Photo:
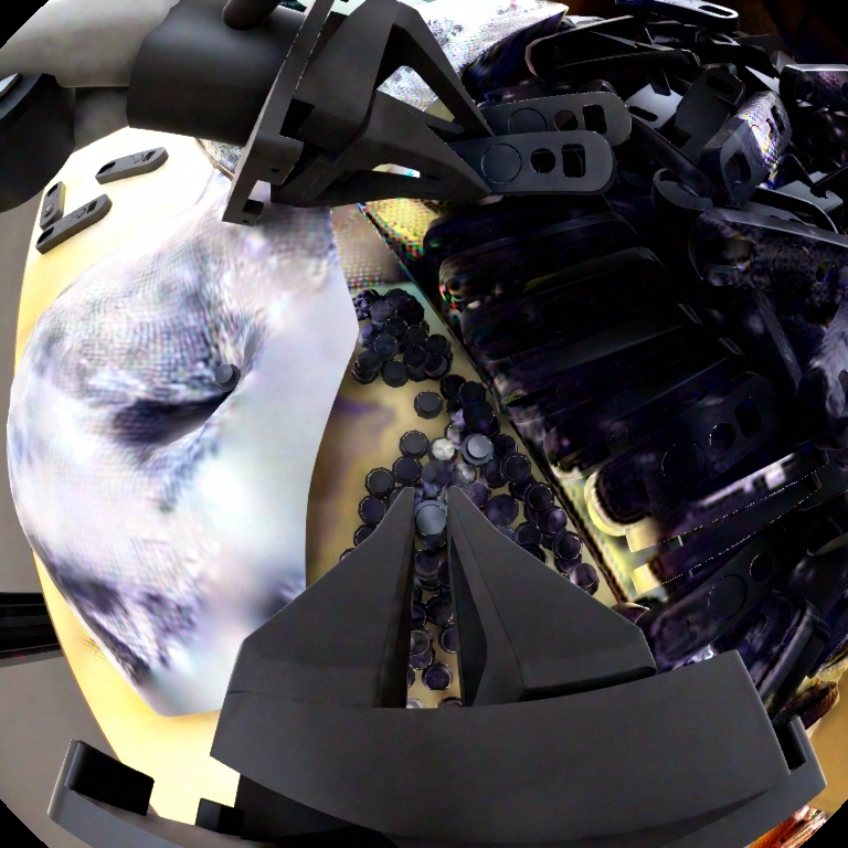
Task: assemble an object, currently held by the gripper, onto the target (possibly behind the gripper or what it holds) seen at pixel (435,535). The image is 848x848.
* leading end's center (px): [430, 521]
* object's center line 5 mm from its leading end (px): [431, 519]
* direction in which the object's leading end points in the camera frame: [-0.02, 0.32, 0.95]
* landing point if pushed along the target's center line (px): [427, 525]
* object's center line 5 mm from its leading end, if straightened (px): [431, 520]
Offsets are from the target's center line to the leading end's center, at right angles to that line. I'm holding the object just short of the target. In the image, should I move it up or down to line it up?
down
